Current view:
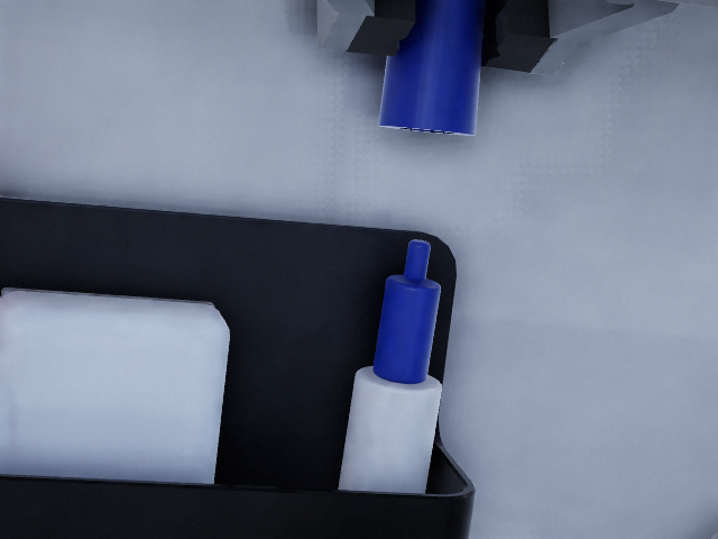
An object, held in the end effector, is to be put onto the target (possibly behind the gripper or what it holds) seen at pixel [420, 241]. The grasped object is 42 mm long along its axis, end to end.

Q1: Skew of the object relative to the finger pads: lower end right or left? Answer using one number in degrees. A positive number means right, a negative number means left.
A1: -0.1
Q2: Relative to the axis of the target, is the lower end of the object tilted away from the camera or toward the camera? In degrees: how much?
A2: toward, 7.8 degrees
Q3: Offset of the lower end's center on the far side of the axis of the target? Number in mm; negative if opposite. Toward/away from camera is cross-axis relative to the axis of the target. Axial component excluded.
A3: -0.4
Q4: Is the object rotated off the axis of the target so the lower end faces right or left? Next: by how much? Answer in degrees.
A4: right, 1.8 degrees
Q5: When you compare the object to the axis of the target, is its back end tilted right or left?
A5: left
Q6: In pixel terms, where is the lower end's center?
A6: (426, 130)
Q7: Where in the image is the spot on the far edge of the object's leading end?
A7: (426, 132)
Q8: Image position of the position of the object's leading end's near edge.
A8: (426, 129)
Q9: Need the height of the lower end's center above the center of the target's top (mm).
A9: 21.8 mm
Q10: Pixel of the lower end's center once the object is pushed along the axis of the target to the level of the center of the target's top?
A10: (412, 240)
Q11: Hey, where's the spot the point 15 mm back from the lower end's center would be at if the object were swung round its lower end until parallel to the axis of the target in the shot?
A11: (436, 53)
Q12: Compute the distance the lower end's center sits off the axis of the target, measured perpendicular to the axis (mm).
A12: 1.7 mm
